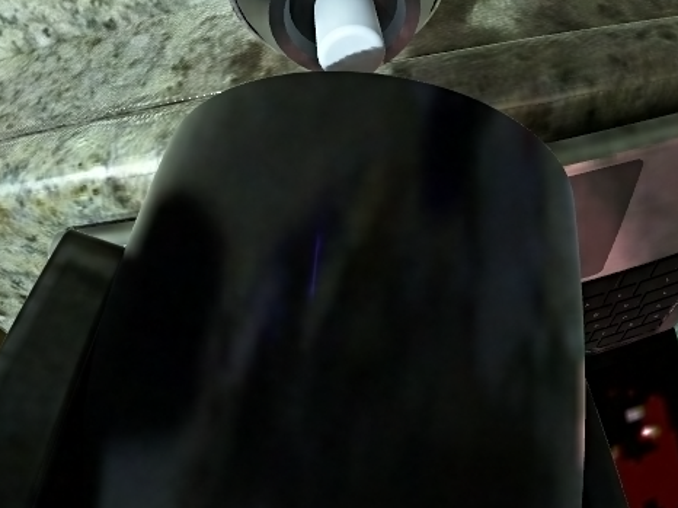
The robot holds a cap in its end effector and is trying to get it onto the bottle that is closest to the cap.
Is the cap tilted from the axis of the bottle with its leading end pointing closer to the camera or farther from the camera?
Closer

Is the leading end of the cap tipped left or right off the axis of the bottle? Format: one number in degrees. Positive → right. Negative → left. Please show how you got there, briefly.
Leading end at [364, 219]
30 mm back along its center line: [324, 461]
If it were straight, that would be at [396, 460]
The difference has a component of 73.8 px left
At about 10.03 px/mm, that's 73.8 / 10.03 = 7.4 mm
Its tail end leans asin(7.4 / 30) = 14° that way, so its leading end points right
=> 14
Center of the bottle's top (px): [352, 57]
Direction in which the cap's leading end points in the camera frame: [0.16, -0.75, 0.65]
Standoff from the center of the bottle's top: 34.6 mm
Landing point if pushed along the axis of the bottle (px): [341, 56]
